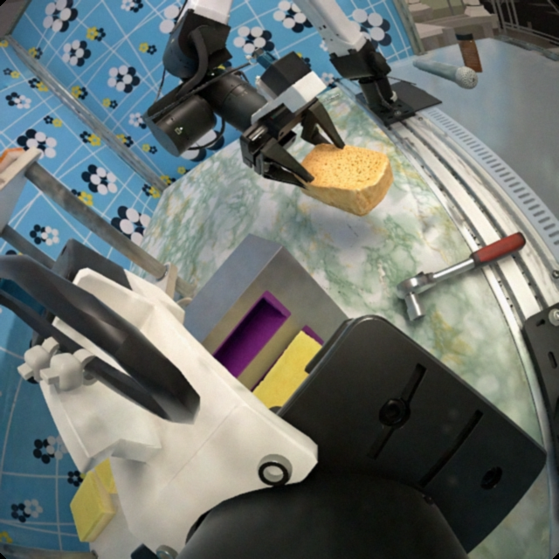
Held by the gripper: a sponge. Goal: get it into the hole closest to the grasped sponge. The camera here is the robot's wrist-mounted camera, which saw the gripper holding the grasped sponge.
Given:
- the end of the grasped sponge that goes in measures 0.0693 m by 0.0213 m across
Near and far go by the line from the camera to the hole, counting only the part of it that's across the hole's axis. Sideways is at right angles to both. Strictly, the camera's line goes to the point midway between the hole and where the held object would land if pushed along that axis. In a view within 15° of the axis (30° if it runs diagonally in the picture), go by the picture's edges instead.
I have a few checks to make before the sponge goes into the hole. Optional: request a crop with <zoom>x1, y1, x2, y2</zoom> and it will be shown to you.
<zoom>200, 280, 370, 450</zoom>
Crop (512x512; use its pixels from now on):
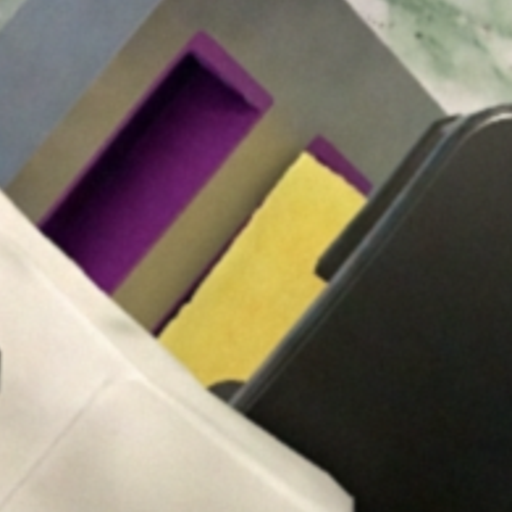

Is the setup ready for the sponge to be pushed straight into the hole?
Not yet. Tilt the sponge's tail end 4° nearer to the camera, pivoting on its leading end. Turn it 3° clockwise, as seen from its tail end. Shift the sponge 2.2 mm further from the camera. Then slide it straight in.
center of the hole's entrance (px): (236,292)
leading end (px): (233,289)
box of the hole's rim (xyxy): [103, 148, 363, 415]
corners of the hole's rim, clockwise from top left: (309,148), (363,194), (171,415), (103,388)
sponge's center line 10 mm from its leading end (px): (257,316)
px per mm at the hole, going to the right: 4.4
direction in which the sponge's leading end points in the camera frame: [-0.52, -0.32, 0.79]

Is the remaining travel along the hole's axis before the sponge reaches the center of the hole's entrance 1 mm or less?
yes
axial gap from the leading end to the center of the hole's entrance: 0.7 mm
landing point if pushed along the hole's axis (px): (232,287)
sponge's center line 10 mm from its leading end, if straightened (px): (255,314)
